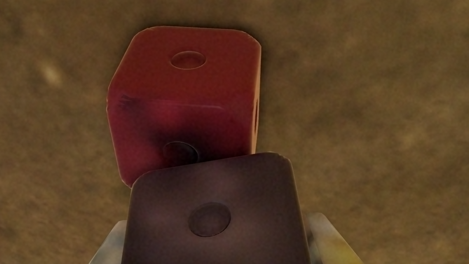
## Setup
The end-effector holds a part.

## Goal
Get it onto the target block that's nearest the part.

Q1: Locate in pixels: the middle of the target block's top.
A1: [179, 156]

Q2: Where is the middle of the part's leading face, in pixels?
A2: [222, 207]

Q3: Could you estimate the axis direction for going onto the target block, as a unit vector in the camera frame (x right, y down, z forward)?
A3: [0.11, -0.65, 0.76]

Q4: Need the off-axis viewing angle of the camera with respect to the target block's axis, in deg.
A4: 45.0

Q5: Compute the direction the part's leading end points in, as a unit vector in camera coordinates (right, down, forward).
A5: [-0.05, -0.65, 0.76]

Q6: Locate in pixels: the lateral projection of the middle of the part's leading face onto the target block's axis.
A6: [177, 165]

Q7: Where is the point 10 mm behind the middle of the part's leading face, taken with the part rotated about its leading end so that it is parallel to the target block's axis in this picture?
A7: [217, 240]

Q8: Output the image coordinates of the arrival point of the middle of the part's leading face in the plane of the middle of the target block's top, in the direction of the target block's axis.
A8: [224, 198]

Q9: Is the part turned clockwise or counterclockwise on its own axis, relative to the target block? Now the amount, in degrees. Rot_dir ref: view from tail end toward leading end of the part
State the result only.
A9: 9.9 degrees counterclockwise

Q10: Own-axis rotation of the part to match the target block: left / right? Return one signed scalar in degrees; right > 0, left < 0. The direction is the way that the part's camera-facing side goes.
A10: 9.9

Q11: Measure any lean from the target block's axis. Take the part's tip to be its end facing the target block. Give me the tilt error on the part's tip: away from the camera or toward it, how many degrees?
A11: Away from the camera, 1.8°

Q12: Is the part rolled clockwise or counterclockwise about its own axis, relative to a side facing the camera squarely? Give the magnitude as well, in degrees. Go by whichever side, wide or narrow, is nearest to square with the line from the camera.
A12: 8.9 degrees counterclockwise

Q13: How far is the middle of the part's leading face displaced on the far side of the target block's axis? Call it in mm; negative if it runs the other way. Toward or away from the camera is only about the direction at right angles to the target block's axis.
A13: 10.9

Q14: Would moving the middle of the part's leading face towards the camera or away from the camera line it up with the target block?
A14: towards

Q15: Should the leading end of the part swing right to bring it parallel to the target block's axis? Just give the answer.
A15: yes

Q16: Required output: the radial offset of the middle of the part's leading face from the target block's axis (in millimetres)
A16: 16.6
